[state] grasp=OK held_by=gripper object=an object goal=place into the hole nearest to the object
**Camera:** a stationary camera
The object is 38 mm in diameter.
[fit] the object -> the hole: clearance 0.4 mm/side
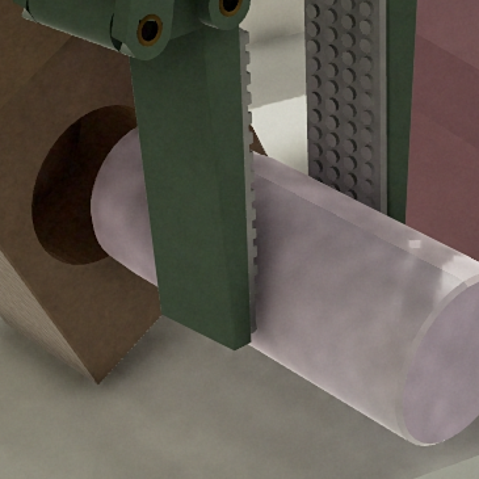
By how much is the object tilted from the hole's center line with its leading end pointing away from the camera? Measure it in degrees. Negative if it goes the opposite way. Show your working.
If it were straight, the object would be seen about 47° from end-on
It's seen about 49° from end-on
Its tail end leans 49 - 47 = 2° away from the camera, so its leading end points toward the camera
Final answer: -2
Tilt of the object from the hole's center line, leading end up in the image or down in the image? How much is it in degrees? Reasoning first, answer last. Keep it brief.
Leading end at (143, 184)
50 mm back along its center line: (298, 270)
If it were straight, that would be at (295, 265)
The difference has a component of 3.0 px down in the image
At about 4.66 px/mm, that's 3.0 / 4.66 = 0.6 mm
Its tail end leans asin(0.6 / 50) = 1° that way, so its leading end points up in the image
Final answer: Up, 1°
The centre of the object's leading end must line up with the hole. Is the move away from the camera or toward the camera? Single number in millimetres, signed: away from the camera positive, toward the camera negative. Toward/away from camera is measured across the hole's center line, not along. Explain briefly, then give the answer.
Leading end at (143, 184), hole at (99, 185)
Gap along the axis ≈ 1.7 mm
Pushed straight in, it lands at (138, 182)
Its miss has a component of 33.1 px away from the camera
Scale that way ≈ 2.96 px/mm
Offset = 33.1 / 2.96 = 11.2 mm
Final answer: -11.2
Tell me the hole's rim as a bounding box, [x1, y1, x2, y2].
[31, 105, 163, 264]
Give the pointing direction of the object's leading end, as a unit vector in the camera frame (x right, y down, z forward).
[-0.67, -0.37, 0.65]
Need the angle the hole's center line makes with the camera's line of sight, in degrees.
46°
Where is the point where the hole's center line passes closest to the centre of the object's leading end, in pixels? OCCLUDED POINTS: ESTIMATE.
(104, 188)
